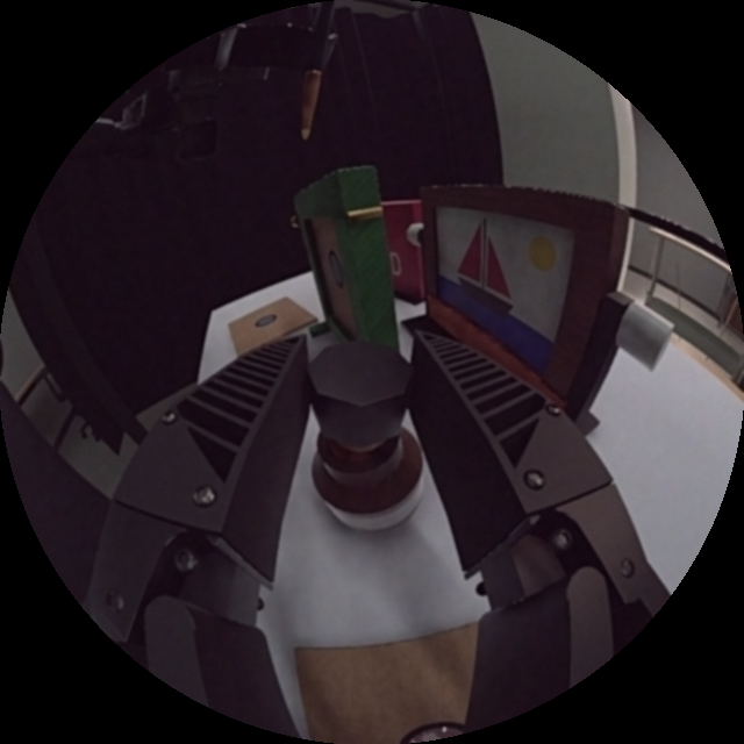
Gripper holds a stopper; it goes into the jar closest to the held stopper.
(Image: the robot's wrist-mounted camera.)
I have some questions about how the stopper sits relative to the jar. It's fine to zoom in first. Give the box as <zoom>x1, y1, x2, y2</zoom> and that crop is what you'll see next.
<zoom>250, 340, 450, 540</zoom>
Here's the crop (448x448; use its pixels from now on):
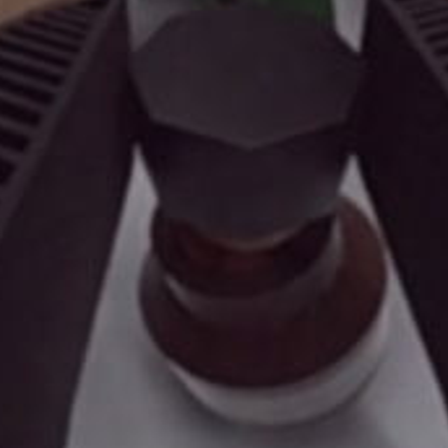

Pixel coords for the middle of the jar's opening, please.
[239, 215]

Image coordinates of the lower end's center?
[246, 203]

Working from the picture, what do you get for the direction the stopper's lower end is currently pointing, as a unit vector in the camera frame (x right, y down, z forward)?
[-0.03, 0.80, 0.60]

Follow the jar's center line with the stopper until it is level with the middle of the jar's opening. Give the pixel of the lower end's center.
[254, 229]

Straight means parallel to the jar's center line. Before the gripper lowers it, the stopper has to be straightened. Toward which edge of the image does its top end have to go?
Left

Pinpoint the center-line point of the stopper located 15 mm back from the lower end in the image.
[246, 138]

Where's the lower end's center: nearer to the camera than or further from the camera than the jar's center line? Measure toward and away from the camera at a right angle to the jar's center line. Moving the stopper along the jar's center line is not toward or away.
Nearer

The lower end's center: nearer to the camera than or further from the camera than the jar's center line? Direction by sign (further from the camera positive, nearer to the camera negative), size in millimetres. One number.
-4.2

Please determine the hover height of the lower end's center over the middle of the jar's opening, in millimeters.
7.5

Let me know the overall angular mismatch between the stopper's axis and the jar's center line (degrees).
10.8
